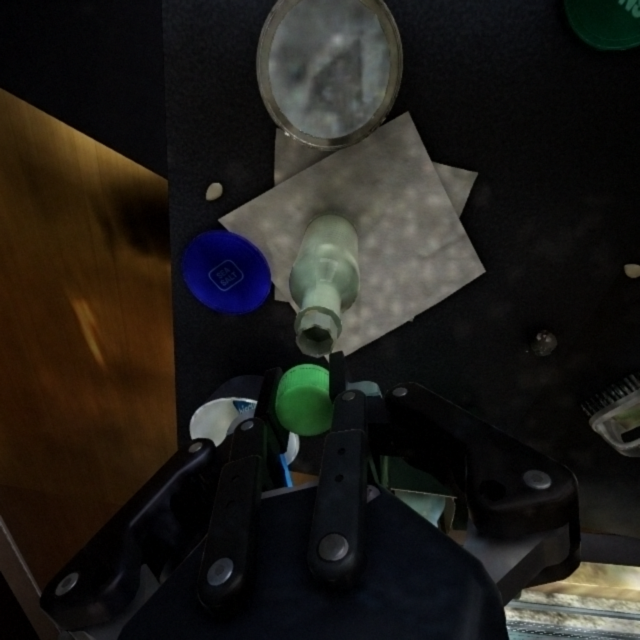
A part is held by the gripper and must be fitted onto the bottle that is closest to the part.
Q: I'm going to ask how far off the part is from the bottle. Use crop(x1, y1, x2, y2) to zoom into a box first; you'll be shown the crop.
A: crop(220, 310, 360, 450)
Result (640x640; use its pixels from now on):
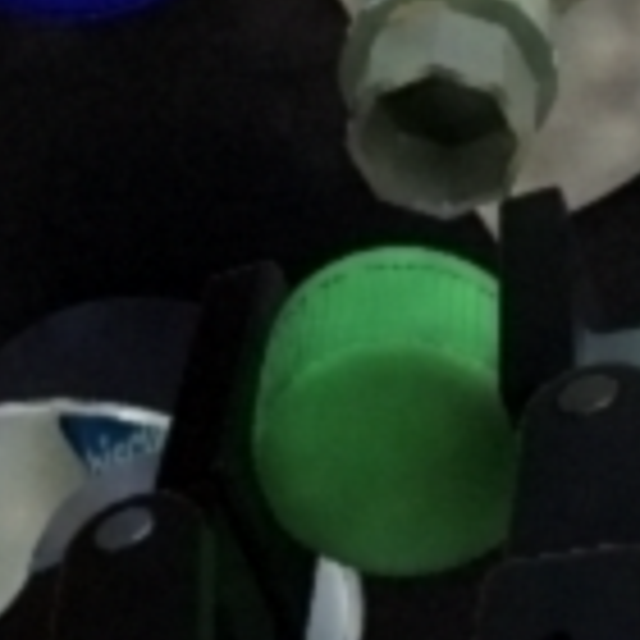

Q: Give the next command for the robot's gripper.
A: Swing the part's rear end 4° to the left and 11° further from the camera, pivoting on its leading end. Move the part 3 mm nearer to the camera. Then push it straight on.
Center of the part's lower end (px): [402, 366]
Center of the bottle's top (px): [438, 142]
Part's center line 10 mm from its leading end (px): [400, 426]
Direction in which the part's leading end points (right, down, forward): [-0.01, -0.37, 0.93]
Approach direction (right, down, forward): [0.09, -0.52, 0.85]
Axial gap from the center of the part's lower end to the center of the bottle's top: 34 mm
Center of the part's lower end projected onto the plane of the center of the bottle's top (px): [436, 162]
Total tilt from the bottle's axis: 12°
